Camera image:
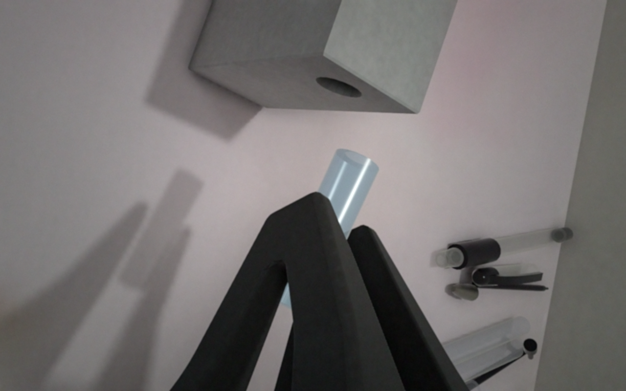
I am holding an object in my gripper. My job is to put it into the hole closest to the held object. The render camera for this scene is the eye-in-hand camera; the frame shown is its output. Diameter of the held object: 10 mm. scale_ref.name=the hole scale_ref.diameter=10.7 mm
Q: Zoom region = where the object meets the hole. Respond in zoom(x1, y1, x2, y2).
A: zoom(250, 20, 490, 260)
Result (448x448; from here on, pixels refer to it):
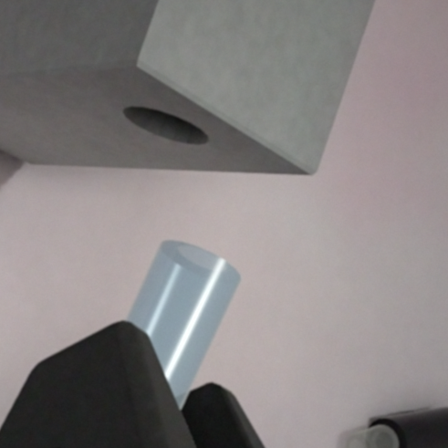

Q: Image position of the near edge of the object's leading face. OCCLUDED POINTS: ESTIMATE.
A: x=208, y=246

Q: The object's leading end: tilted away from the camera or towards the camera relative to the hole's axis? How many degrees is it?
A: away, 8°

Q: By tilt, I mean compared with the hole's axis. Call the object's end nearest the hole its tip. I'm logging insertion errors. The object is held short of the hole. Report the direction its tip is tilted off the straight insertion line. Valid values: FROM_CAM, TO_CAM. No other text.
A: FROM_CAM

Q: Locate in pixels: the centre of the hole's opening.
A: x=165, y=126

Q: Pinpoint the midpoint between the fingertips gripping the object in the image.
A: x=134, y=374

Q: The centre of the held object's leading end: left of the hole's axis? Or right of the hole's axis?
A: right

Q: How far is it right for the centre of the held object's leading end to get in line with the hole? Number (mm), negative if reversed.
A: -9

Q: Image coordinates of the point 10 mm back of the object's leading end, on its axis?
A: x=165, y=337

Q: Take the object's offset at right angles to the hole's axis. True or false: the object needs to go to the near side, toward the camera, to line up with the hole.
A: False

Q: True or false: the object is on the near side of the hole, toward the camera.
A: True

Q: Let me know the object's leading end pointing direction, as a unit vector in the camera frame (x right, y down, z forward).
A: [0.42, -0.89, 0.20]

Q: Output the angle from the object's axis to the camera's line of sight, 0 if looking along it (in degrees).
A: 73°

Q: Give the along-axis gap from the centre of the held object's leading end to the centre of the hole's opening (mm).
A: 14 mm

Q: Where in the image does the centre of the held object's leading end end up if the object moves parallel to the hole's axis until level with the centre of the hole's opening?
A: x=240, y=145
